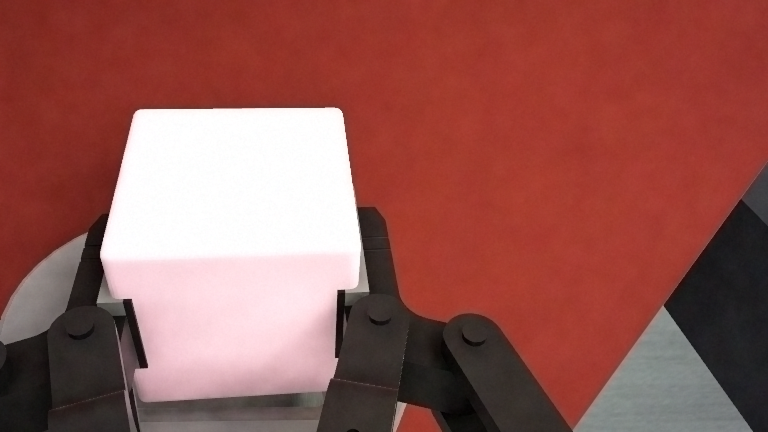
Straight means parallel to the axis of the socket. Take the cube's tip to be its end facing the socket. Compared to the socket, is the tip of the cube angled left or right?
Right.
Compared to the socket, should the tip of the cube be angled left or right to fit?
Left.
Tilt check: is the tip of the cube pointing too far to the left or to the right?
right
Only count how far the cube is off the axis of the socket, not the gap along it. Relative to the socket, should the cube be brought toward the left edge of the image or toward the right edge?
It should be brought toward the left edge.
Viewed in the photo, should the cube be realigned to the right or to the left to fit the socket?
Left
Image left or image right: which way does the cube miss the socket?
Image right
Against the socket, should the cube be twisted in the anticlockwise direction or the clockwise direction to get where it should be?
anticlockwise
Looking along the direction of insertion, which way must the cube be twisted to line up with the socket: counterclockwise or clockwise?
counterclockwise
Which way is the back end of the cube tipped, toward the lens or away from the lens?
Toward the lens
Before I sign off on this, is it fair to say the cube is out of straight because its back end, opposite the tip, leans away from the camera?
No
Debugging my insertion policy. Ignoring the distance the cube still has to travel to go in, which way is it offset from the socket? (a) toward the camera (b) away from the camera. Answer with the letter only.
a
